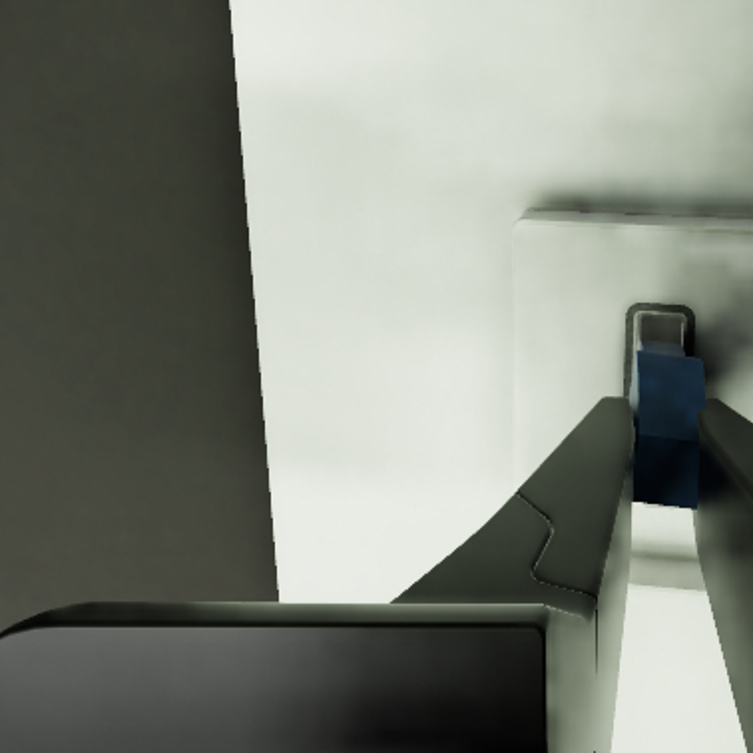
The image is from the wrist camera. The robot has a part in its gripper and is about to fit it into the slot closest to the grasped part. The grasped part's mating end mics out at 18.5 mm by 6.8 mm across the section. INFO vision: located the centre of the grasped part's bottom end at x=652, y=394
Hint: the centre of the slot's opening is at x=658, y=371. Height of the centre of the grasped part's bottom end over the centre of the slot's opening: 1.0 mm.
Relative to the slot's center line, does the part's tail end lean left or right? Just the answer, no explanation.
Right
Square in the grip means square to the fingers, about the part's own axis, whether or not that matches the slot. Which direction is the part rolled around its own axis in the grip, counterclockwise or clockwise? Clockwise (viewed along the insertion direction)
Clockwise
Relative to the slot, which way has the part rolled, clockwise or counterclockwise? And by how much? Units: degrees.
Clockwise, 7°
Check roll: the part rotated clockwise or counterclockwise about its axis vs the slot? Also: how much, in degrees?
Clockwise, 7°
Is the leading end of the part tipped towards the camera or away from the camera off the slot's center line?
Away
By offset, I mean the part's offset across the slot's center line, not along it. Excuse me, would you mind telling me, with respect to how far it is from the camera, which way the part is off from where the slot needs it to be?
Too far from the camera
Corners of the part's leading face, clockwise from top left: x=640, y=338, x=681, y=344, x=664, y=448, x=624, y=443
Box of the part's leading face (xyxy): [624, 338, 681, 448]
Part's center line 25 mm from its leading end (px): x=667, y=470
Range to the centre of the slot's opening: 12.4 cm
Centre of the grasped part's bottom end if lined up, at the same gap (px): x=657, y=373
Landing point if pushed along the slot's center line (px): x=652, y=391
